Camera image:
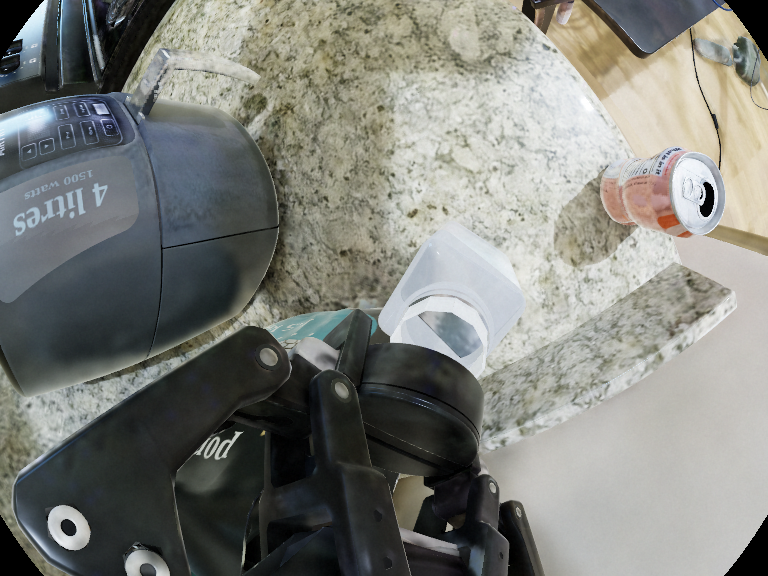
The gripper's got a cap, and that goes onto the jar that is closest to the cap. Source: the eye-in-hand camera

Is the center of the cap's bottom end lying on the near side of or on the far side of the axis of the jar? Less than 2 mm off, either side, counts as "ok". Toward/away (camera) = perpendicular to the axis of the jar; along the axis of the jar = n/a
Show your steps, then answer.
Leading end at (409, 395), jar at (437, 354)
Gap along the axis ≈ 38.8 mm
Pushed straight on, it lands at (428, 345)
Its miss has a component of 5.4 px to the near side
Scale that way ≈ 1.86 px/mm
Offset = 5.4 / 1.86 = 2.9 mm
So: near side
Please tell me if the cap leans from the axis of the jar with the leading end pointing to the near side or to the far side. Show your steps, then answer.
Leading end at (409, 395)
20 mm back along its center line: (394, 443)
If it were straight, that would be at (394, 432)
The difference has a component of 11.3 px to the far side
At about 2.1 px/mm, that's 11.3 / 2.1 = 5.4 mm
Its back end leans asin(5.4 / 20) = 16° that way, so its leading end points to the near side
So: near side
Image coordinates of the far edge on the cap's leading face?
(397, 428)
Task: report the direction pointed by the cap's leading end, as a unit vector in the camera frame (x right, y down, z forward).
[0.29, -0.55, 0.79]
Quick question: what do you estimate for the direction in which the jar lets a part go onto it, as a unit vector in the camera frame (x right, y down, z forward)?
[0.30, -0.29, 0.91]
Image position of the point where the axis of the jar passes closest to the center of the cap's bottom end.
(420, 405)
